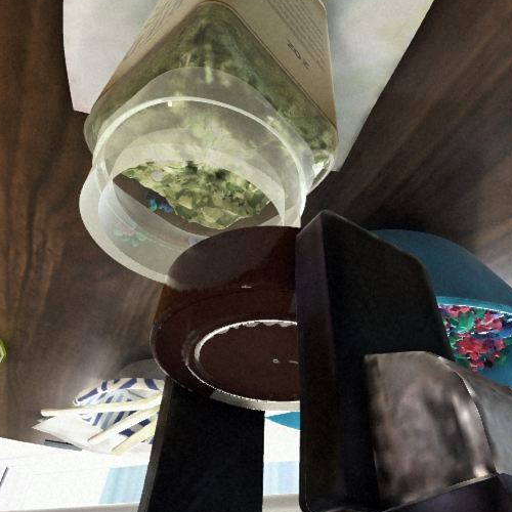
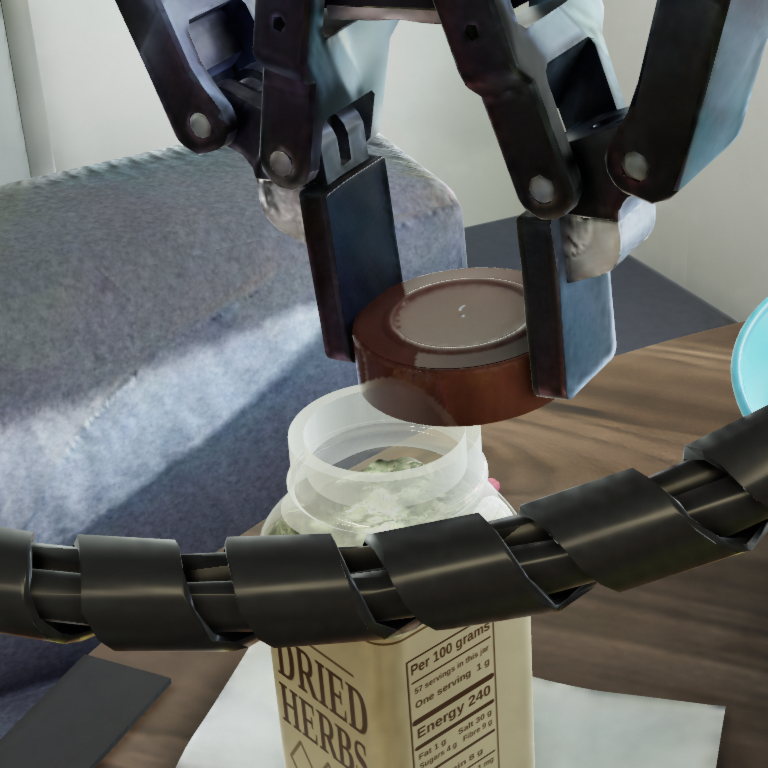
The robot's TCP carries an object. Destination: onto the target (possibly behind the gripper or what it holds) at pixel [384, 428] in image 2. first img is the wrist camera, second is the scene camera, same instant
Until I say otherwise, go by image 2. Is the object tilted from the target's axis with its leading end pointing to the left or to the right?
Right
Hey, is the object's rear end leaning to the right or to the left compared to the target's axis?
Left
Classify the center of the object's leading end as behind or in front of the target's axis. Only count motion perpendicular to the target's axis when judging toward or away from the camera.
Behind
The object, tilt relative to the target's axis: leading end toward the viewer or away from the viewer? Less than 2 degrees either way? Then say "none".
none
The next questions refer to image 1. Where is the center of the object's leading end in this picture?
[278, 304]
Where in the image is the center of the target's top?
[192, 230]
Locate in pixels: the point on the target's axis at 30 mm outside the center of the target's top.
[149, 408]
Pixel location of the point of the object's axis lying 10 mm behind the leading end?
[276, 350]
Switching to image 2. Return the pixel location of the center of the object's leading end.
[468, 370]
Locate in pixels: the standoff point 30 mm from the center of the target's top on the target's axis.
[374, 289]
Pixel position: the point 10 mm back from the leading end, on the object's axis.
[464, 325]
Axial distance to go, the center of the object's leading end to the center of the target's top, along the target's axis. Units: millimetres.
3.5 mm
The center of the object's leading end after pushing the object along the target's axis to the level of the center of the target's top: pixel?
[469, 385]
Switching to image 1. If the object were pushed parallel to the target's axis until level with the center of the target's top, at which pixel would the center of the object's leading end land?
[279, 289]
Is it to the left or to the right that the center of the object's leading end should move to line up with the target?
Left
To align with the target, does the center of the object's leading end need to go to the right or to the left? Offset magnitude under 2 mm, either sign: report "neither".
Left
